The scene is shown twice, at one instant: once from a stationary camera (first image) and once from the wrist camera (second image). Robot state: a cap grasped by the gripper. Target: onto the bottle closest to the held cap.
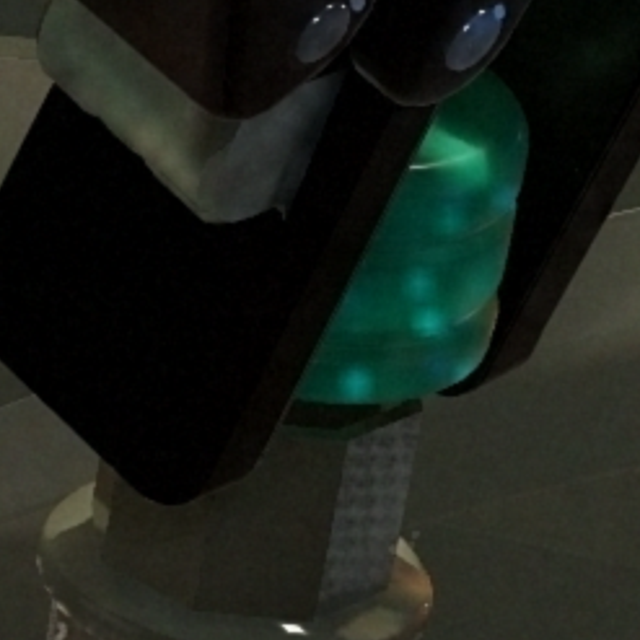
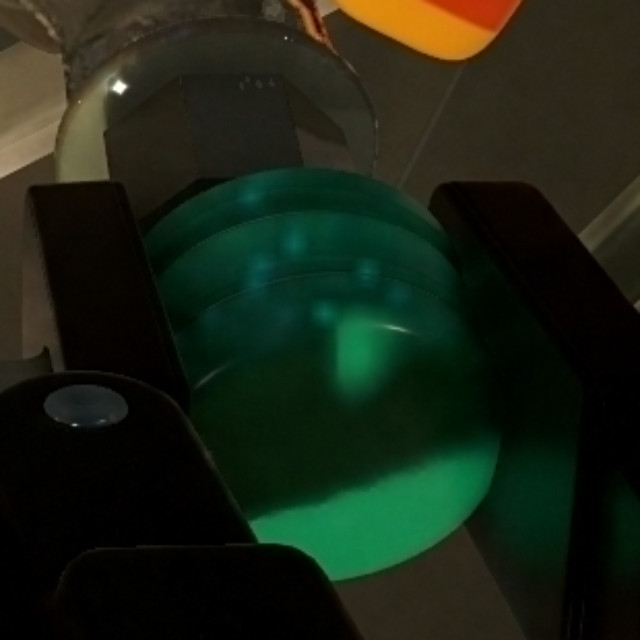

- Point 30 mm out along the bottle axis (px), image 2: [301, 575]
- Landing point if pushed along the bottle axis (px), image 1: [279, 390]
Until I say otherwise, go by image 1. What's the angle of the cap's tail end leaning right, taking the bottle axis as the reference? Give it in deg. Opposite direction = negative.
1
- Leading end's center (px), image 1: [294, 313]
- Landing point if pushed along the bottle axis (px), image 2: [273, 253]
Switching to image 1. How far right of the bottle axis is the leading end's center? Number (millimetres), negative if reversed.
0.8
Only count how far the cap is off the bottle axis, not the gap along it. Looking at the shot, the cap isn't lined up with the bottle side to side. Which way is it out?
Right
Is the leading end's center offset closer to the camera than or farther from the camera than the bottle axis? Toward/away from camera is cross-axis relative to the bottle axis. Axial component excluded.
Closer
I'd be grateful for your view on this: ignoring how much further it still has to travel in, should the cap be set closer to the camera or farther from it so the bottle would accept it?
farther
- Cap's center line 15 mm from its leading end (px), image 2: [317, 444]
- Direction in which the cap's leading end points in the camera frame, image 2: [-0.02, -0.58, 0.81]
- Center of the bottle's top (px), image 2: [240, 278]
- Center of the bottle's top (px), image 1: [272, 367]
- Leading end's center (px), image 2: [284, 303]
